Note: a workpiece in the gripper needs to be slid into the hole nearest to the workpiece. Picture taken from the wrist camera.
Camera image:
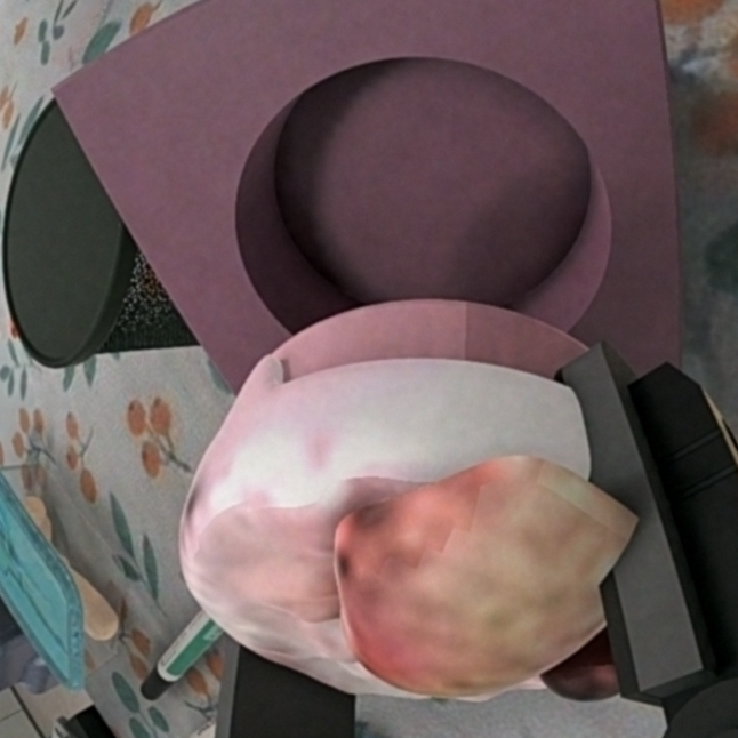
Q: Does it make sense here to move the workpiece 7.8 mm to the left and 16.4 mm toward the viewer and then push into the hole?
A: Yes. It's already straight, so go ahead.
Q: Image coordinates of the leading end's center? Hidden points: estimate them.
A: (438, 458)
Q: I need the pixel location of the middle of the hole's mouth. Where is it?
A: (418, 245)
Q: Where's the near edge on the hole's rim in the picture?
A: (441, 58)
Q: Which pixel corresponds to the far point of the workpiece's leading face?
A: (422, 553)
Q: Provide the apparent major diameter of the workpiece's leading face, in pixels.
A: 395 px
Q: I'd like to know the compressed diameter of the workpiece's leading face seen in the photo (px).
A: 260 px
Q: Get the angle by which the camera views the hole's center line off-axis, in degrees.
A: 29.7 degrees
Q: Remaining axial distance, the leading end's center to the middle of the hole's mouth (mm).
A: 34.8 mm
